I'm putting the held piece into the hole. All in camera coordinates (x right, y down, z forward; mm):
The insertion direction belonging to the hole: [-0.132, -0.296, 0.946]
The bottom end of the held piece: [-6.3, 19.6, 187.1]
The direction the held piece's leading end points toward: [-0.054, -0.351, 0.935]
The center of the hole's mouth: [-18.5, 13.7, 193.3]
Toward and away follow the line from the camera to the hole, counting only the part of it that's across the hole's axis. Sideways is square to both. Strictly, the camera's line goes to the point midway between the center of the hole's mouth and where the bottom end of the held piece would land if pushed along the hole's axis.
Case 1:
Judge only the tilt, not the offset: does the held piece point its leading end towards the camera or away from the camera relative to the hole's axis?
Towards
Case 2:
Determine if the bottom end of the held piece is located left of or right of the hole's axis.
Right
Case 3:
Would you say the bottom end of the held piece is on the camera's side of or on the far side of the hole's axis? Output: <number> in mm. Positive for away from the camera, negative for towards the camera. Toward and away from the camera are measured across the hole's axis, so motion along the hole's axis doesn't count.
5.4
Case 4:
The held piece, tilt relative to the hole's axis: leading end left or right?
Right
